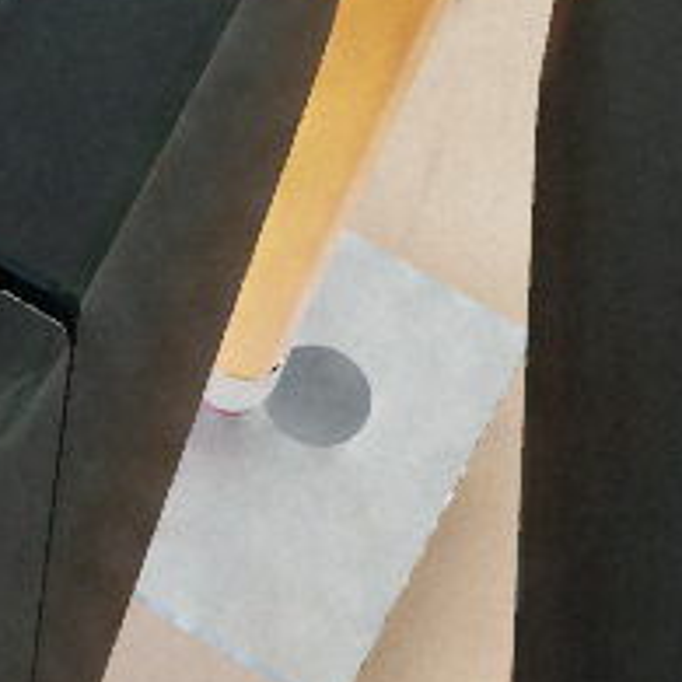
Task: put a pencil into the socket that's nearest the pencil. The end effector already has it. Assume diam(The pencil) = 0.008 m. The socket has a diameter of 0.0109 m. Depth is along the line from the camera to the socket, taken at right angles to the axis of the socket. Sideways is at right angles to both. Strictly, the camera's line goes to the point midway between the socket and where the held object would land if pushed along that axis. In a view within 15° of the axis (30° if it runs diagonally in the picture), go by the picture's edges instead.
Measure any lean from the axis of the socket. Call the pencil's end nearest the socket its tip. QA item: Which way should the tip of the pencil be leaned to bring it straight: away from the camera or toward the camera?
The tip should be leaned 15° toward the camera.

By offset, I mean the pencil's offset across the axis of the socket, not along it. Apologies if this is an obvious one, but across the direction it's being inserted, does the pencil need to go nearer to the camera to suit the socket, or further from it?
further

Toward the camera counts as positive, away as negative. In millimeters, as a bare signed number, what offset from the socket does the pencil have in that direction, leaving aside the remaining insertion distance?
4.6
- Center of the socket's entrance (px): (317, 394)
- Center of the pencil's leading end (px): (229, 383)
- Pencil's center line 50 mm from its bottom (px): (286, 232)
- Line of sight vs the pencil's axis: 13°
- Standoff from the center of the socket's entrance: 3.3 mm
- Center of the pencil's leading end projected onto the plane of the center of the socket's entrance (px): (223, 398)
